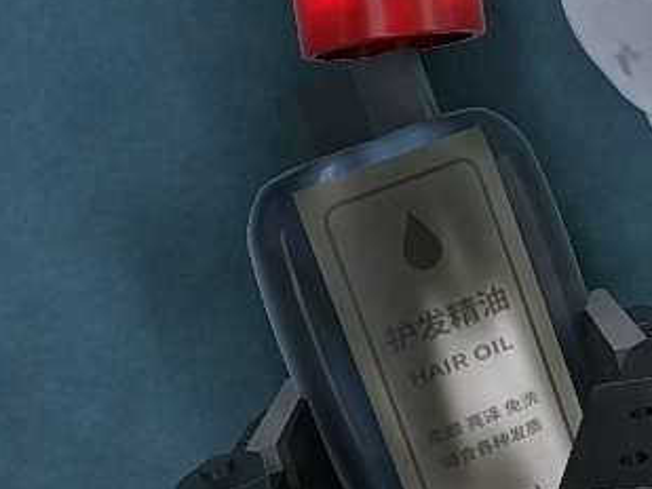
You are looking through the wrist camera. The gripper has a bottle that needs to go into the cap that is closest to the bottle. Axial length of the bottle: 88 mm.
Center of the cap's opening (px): [394, 46]
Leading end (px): [344, 73]
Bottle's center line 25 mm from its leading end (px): [394, 210]
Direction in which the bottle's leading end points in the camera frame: [-0.34, -0.93, -0.11]
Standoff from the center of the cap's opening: 3.2 mm
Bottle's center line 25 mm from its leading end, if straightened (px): [366, 217]
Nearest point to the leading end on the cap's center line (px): [397, 65]
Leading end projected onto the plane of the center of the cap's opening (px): [341, 54]
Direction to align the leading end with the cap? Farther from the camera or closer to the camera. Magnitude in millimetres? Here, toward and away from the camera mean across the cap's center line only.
Unclear from this view: somewhere between 11.0 mm closer and 4.0 mm farther. I'd look again from closer, or from another side.
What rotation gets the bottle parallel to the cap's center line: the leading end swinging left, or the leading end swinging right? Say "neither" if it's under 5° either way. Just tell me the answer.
Right
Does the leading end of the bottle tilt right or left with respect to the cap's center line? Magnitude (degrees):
11° left
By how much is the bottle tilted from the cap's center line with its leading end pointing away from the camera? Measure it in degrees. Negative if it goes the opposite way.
1
